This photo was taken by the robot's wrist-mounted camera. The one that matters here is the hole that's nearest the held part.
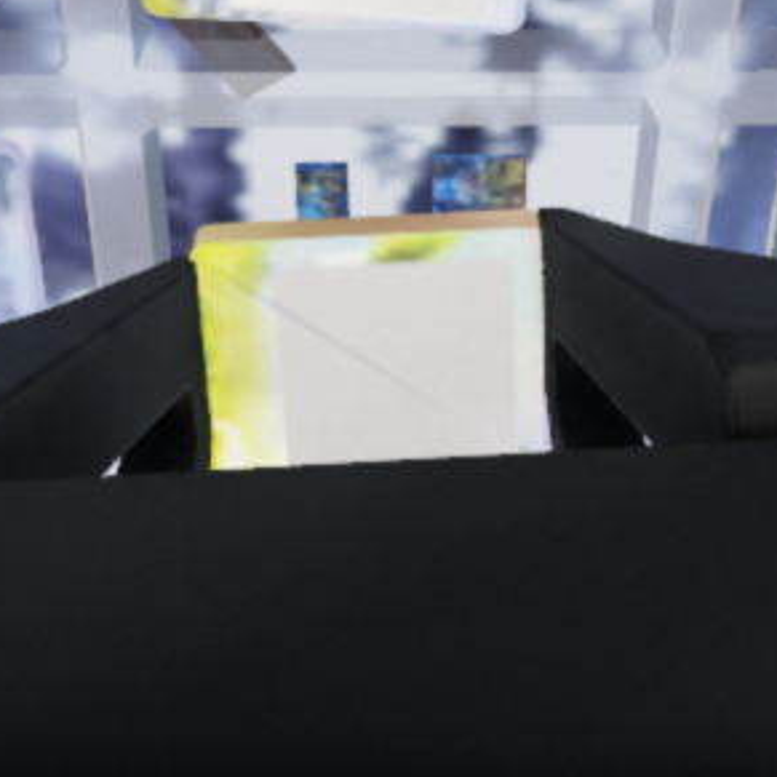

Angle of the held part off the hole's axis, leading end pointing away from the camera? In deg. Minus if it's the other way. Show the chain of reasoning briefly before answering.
If it were straight, the held part would be seen about 46° from end-on
It's seen about 31° from end-on
Its back end leans 46 - 31 = 15° nearer to the camera, so its leading end points further from the camera
Final answer: +15
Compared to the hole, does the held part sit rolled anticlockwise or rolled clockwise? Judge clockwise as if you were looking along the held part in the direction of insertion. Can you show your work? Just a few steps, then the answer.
Across its leading end, its midline runs from (203, 346) to (546, 329)
Matched to the hole, that would run from (202, 339) to (546, 336)
So it's rolled about 3° anticlockwise
Final answer: Anticlockwise
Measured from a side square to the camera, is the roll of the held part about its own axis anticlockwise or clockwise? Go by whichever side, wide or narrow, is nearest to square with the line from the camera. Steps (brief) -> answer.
Across its leading end, its midline runs from (203, 346) to (546, 329)
Square to the camera, that would run from (202, 339) to (546, 336)
So it's rolled about 3° anticlockwise
Final answer: Anticlockwise
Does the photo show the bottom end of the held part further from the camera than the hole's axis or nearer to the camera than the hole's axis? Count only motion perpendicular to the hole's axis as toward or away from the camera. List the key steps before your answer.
Leading end at (375, 338), hole at (400, 274)
Gap along the axis ≈ 4.3 mm
Pushed straight in, it lands at (374, 304)
Its miss has a component of 29.6 px further from the camera
Scale that way ≈ 7.54 px/mm
Offset = 29.6 / 7.54 = 3.9 mm
Final answer: Further
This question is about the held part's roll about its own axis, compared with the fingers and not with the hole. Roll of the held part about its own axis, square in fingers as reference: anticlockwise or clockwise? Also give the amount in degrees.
0°
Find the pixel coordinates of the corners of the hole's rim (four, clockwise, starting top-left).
(139, 127), (661, 124), (628, 403), (167, 408)
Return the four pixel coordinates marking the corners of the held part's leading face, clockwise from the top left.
(192, 221), (543, 204), (548, 448), (214, 465)
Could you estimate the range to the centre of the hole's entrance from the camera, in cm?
16.6 cm
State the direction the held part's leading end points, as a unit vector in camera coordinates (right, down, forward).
[-0.03, -0.32, 0.95]
